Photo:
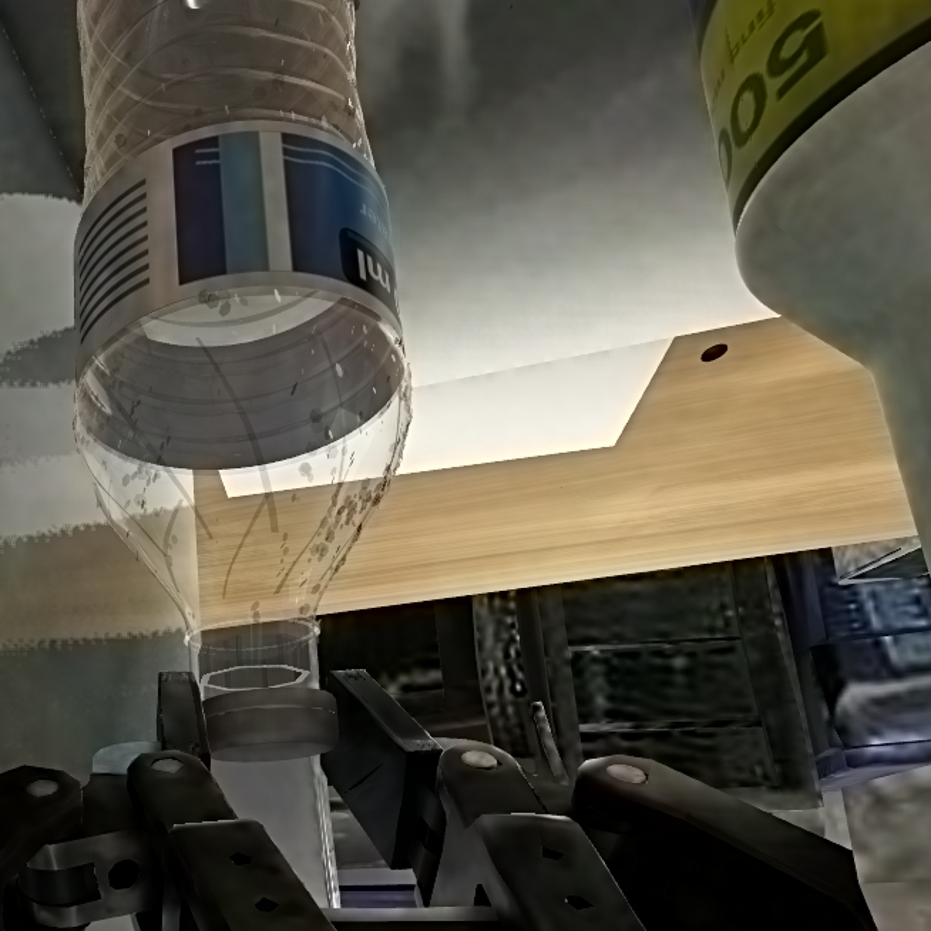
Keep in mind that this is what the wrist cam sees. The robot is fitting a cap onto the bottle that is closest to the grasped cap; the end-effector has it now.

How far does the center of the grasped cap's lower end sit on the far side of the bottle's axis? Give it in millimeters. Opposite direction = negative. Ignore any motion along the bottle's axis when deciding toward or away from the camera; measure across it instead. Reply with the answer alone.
+3
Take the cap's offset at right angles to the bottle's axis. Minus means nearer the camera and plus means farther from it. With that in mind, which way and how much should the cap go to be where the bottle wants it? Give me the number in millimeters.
-3 mm
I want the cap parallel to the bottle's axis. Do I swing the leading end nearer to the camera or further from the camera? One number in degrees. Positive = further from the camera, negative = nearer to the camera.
-1
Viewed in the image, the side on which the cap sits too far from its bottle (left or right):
Right
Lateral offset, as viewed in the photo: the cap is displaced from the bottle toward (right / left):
Right
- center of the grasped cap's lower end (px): [264, 703]
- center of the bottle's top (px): [253, 678]
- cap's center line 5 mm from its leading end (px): [266, 728]
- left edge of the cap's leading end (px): [195, 708]
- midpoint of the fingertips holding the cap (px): [257, 714]
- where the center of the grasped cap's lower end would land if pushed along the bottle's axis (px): [262, 681]
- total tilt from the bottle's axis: 1°
